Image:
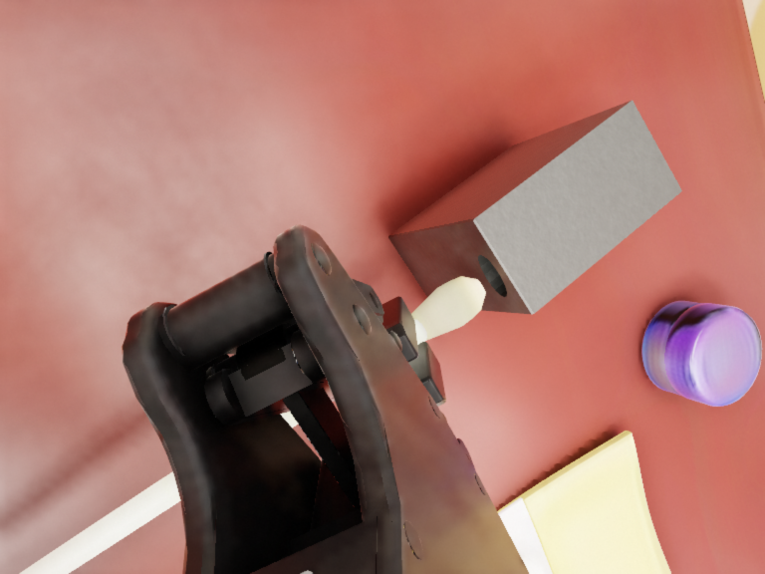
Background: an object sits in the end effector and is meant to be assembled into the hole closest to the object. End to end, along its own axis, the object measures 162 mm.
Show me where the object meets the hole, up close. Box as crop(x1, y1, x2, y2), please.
crop(410, 220, 530, 340)
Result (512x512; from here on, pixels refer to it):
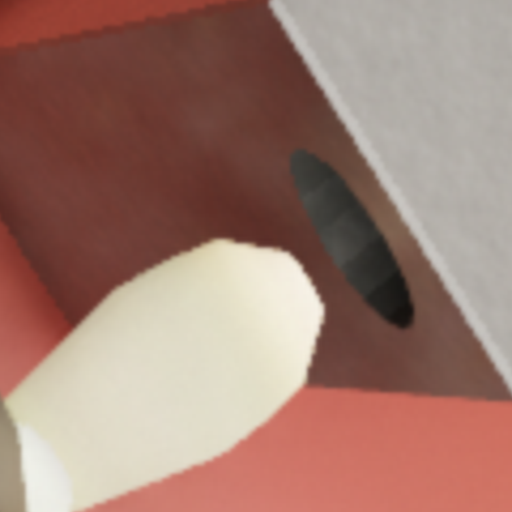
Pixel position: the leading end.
(304, 283)
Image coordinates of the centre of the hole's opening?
(352, 239)
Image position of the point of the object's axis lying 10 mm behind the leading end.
(153, 381)
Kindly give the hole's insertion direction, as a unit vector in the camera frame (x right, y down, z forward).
[0.77, -0.58, 0.26]
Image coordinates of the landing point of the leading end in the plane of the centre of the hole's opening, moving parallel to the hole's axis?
(354, 243)
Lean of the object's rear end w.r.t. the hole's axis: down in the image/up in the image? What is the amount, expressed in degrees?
5° up
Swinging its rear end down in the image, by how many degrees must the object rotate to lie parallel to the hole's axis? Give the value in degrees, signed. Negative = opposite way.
+5
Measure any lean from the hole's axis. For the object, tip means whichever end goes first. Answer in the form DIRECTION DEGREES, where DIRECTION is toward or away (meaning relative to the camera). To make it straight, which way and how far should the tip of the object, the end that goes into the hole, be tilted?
away 9
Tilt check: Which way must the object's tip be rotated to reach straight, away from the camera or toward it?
The tip must be rotated 9° away from the camera.
